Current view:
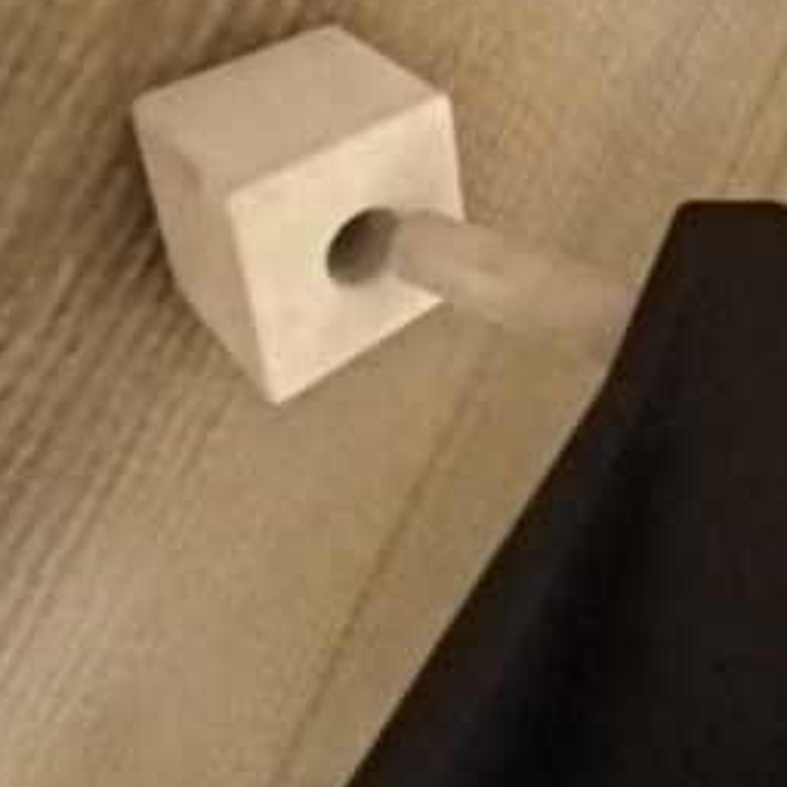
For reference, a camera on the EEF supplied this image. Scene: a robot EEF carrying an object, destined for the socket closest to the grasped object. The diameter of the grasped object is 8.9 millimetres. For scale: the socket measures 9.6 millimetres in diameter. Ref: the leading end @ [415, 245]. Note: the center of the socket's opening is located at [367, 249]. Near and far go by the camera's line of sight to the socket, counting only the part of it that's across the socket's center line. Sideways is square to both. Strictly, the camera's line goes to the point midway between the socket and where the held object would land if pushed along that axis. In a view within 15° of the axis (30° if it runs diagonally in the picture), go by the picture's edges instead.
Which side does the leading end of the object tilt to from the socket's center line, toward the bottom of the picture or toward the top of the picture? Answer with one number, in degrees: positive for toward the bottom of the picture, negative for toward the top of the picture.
13
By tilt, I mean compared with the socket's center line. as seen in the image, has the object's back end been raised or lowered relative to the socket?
it's been raised.
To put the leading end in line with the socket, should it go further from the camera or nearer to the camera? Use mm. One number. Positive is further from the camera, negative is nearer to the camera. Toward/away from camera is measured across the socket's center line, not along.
-4.4
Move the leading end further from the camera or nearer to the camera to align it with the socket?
nearer
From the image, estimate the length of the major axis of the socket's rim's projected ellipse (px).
92 px
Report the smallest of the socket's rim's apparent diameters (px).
61 px
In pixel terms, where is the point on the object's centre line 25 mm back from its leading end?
[575, 306]
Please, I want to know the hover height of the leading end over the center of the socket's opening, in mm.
1.4 mm
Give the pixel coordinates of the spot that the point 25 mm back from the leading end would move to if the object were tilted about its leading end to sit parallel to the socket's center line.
[550, 357]
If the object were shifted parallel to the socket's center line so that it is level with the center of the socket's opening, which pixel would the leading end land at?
[409, 239]
